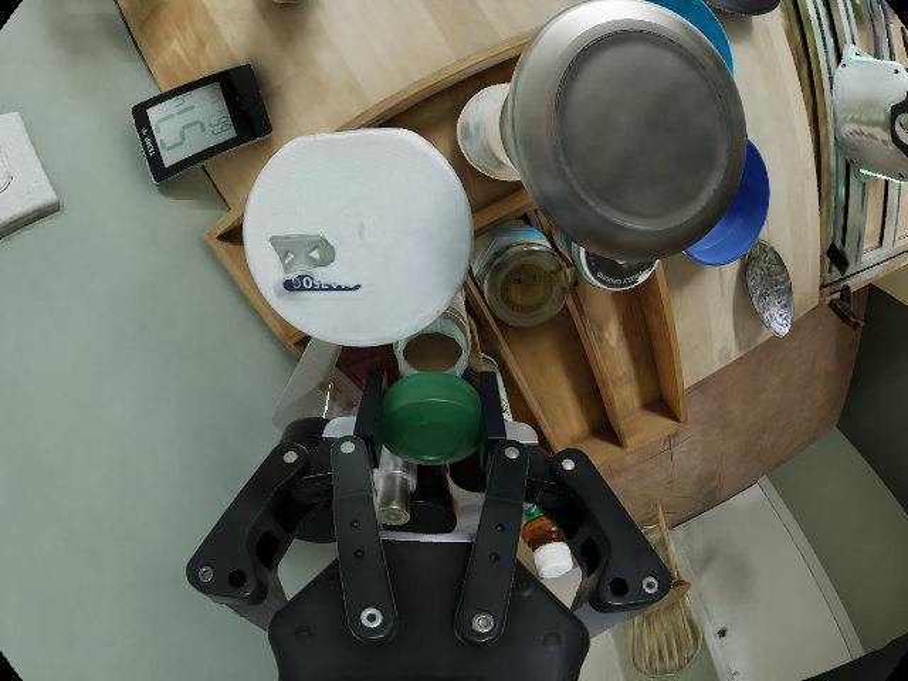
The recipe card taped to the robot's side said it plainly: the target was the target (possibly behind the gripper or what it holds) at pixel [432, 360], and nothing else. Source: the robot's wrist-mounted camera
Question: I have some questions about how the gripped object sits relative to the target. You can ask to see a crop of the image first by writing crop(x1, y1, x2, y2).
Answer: crop(340, 290, 520, 470)
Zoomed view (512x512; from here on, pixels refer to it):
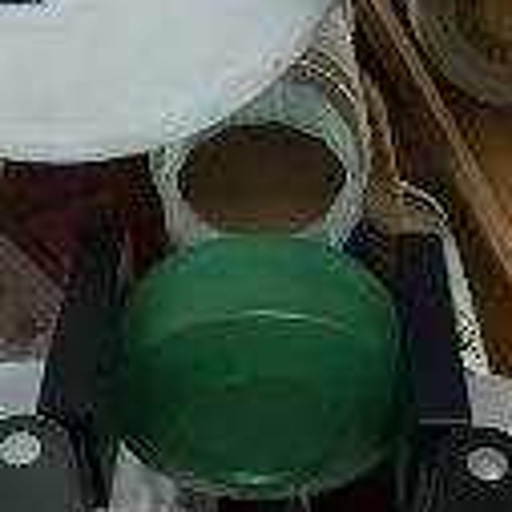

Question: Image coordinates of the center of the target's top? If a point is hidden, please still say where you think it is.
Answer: (261, 203)

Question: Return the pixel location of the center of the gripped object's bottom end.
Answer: (259, 334)

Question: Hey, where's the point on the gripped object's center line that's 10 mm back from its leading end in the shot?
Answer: (260, 387)

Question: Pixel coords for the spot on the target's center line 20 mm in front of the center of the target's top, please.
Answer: (262, 273)

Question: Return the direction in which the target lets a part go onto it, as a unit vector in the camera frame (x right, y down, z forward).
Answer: [-0.06, -0.50, 0.86]

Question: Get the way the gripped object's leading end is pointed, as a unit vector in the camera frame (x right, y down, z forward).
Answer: [-0.05, -0.61, 0.79]

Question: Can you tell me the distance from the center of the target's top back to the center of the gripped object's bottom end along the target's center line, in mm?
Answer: 35.0

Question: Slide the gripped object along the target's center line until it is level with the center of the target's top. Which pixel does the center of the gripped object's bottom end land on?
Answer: (258, 202)

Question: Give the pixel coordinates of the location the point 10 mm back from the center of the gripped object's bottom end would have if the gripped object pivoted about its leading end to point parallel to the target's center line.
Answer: (260, 381)

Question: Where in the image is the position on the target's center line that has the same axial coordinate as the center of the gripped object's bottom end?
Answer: (263, 335)

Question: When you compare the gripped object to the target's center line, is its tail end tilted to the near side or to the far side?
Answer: far side
